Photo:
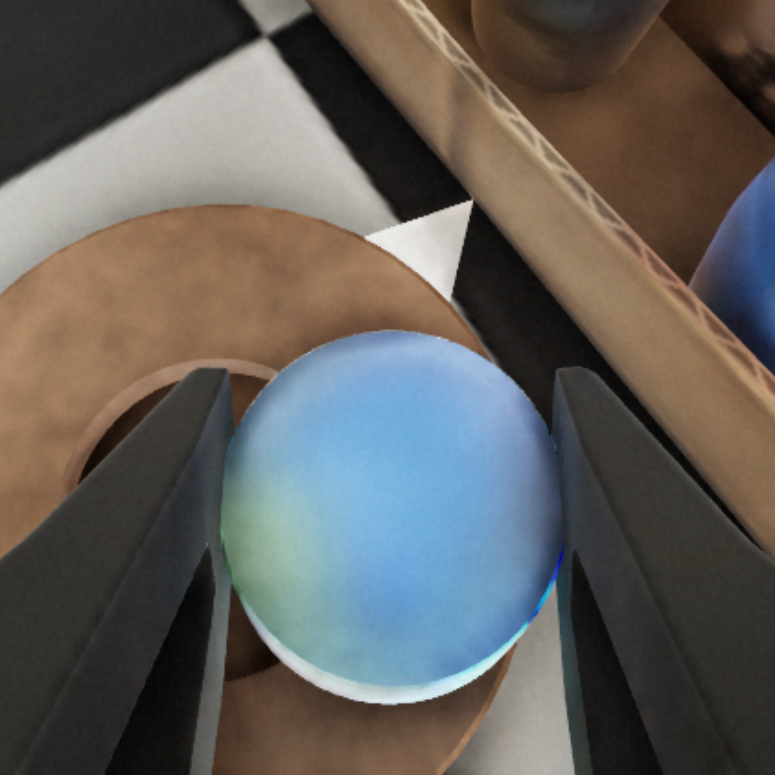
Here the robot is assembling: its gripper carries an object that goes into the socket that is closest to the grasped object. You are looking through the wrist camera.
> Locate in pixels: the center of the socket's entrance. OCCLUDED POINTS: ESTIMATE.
(210, 513)

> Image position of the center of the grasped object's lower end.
(389, 526)

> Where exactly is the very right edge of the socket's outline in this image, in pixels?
(365, 513)

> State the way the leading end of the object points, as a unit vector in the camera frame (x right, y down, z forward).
[-0.03, 0.50, 0.87]

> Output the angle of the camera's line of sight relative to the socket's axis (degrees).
8

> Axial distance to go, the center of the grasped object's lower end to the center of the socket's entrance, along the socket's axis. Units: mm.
Unclear when looking along the axis: roughly 2 to 17 mm. A look from the side would help.

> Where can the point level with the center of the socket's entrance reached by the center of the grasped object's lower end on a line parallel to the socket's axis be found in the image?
(387, 534)

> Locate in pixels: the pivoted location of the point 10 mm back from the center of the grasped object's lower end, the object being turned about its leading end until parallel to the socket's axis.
(392, 515)

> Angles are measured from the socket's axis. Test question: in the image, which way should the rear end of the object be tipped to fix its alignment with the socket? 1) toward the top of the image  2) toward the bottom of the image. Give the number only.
2

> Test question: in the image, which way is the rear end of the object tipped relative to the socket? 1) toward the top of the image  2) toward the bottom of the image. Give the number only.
1

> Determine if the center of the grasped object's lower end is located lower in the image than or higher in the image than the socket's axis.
lower

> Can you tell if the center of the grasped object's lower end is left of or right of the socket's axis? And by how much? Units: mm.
16.8 mm right

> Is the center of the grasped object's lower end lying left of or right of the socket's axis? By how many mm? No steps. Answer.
16.8 mm right
